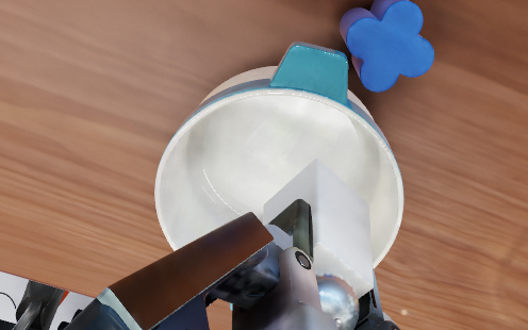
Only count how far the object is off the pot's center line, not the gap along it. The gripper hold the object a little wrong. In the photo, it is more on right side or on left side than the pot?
Right side

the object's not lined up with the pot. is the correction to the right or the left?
to the left

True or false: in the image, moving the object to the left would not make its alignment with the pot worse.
True

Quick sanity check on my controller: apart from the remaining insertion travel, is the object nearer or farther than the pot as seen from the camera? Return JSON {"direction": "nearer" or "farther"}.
{"direction": "nearer"}

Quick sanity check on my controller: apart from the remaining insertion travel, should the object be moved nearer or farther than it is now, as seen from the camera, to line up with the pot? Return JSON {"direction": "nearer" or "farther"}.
{"direction": "farther"}
